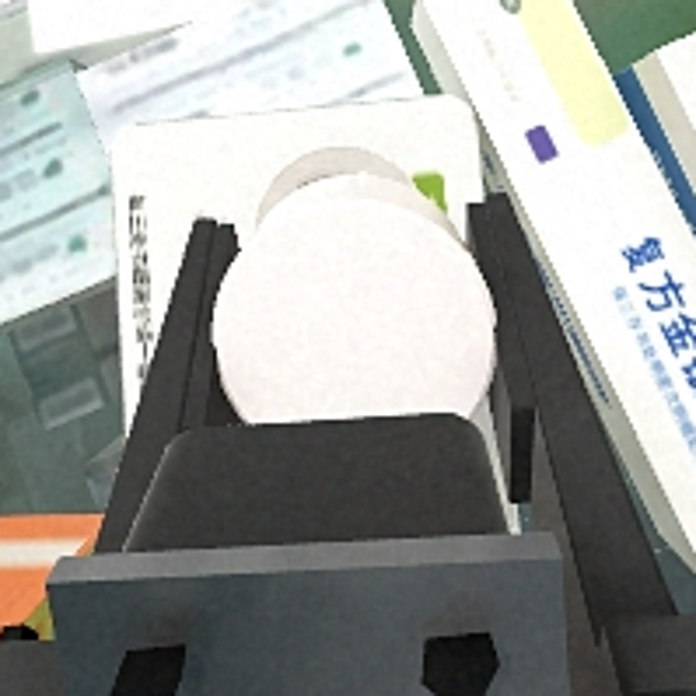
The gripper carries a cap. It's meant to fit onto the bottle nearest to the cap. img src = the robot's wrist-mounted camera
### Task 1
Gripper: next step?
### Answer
Tilt the cap's rear end 11° toward the top of the picture, pivoting on its leading end. Move the cap 4.8 mm to the left and 9.8 mm toward the top of the picture. Then guide it straight on.
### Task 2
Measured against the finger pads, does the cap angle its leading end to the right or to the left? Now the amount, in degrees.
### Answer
0°
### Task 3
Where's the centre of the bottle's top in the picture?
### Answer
(335, 232)
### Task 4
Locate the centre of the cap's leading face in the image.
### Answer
(356, 289)
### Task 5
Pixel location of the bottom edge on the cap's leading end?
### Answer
(357, 402)
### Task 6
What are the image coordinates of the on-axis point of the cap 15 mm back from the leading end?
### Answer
(354, 316)
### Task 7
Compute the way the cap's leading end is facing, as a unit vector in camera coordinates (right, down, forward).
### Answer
[0.08, -0.09, 0.99]
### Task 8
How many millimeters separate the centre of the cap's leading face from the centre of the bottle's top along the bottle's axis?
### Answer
Hard to tell when looking along the axis: roughly 17 to 34 mm. A look from the side would help.
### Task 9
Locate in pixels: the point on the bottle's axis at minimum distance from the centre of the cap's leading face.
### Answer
(328, 232)
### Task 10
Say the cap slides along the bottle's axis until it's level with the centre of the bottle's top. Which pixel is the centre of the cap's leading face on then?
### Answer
(359, 282)
